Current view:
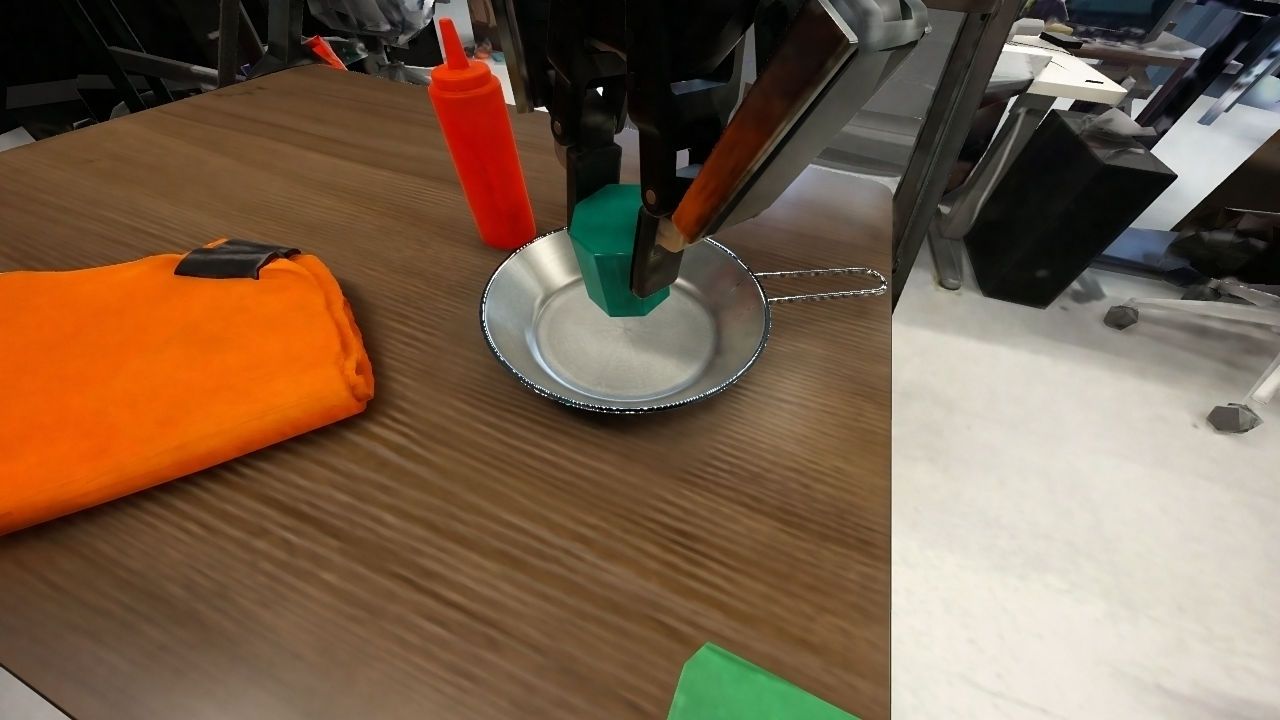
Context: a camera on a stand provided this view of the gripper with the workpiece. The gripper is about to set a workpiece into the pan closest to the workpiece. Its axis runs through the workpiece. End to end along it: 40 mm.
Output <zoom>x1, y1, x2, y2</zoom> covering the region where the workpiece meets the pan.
<zoom>400, 30, 870, 500</zoom>
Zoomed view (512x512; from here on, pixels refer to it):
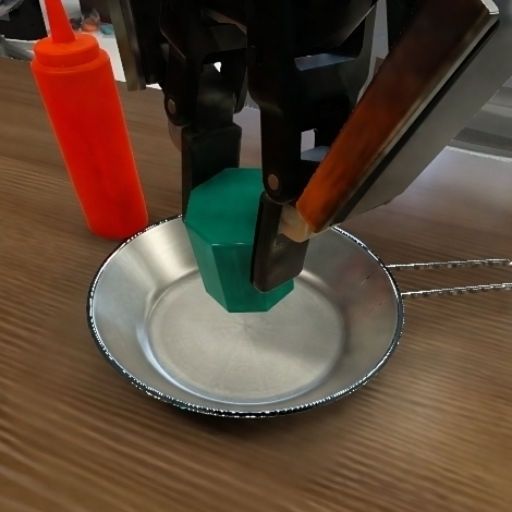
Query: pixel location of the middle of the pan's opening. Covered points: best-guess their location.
[247, 289]
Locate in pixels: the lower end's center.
[250, 276]
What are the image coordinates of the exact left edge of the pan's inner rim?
[97, 282]
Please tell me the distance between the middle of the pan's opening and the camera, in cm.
20.9 cm
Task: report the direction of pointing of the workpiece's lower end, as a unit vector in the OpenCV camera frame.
[0.09, 0.48, 0.87]
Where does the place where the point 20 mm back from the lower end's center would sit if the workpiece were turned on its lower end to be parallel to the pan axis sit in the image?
[252, 235]
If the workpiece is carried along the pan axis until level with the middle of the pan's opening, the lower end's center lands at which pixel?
[249, 292]
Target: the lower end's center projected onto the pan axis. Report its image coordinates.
[247, 273]
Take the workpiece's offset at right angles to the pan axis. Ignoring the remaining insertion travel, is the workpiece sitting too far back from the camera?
No.
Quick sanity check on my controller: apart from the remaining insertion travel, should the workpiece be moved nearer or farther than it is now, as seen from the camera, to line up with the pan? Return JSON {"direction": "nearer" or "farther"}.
{"direction": "farther"}
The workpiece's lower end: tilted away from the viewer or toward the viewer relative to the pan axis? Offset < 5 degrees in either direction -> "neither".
Away
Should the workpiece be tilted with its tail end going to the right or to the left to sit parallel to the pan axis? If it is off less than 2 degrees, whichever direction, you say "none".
Right
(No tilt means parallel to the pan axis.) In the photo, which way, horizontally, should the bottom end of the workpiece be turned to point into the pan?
Left
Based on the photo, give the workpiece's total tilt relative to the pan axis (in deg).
15
